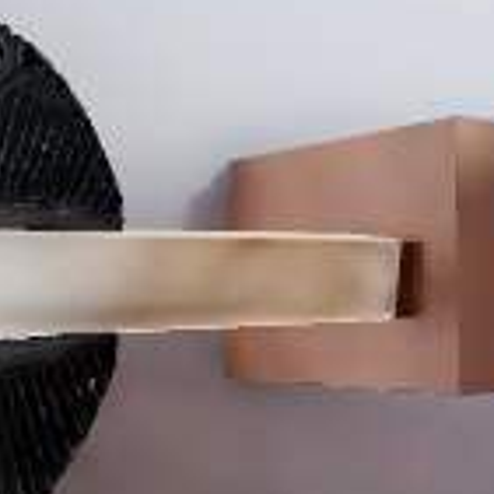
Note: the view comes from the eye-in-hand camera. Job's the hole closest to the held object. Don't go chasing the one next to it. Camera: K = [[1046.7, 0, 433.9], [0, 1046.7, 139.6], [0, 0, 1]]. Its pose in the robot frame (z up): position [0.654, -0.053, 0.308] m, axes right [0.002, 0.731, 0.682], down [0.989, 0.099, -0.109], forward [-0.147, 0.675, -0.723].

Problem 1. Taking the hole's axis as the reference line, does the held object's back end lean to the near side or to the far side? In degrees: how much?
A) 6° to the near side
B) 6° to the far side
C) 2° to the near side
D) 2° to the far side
D
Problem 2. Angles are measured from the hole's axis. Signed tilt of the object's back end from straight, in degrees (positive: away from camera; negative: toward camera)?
+2°
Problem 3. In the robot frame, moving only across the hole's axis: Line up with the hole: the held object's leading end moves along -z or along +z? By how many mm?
2 mm +z
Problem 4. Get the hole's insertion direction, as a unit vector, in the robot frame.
[0.00, 1.00, 0.00]
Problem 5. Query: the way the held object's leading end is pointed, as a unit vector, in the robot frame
[-0.01, 1.00, 0.04]
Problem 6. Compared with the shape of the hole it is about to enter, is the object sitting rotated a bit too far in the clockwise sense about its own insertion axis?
Yes
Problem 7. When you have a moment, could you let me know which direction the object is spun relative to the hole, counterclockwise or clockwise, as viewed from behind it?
Clockwise
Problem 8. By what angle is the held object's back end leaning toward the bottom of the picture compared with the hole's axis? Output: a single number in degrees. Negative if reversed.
1
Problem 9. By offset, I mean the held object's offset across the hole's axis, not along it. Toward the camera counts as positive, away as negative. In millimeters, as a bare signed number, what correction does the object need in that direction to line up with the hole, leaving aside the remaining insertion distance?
2
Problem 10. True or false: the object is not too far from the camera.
False
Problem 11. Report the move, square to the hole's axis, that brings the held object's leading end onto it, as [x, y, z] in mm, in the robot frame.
[0.5, 0.0, 2.3]
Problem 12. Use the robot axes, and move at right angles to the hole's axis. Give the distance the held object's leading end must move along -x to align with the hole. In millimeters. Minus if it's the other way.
0
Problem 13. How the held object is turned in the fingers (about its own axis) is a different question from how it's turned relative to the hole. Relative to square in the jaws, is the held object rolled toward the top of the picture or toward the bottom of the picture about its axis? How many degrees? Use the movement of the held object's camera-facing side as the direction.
6° down
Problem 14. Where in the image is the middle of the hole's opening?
x=391, y=277
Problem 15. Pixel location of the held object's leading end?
x=374, y=275
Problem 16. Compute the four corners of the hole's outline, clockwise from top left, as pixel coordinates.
x=362, y=238, x=422, y=233, x=423, y=319, x=362, y=319
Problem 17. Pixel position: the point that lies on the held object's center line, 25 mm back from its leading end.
x=281, y=275
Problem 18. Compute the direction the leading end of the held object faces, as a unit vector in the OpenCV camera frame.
[0.76, 0.08, 0.65]
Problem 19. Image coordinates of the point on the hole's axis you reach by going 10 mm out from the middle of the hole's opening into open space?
x=357, y=277
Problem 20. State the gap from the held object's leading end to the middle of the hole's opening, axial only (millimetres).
3
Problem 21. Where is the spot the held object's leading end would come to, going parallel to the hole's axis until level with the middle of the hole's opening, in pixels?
x=385, y=275
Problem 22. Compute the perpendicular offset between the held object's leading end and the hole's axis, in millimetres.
2
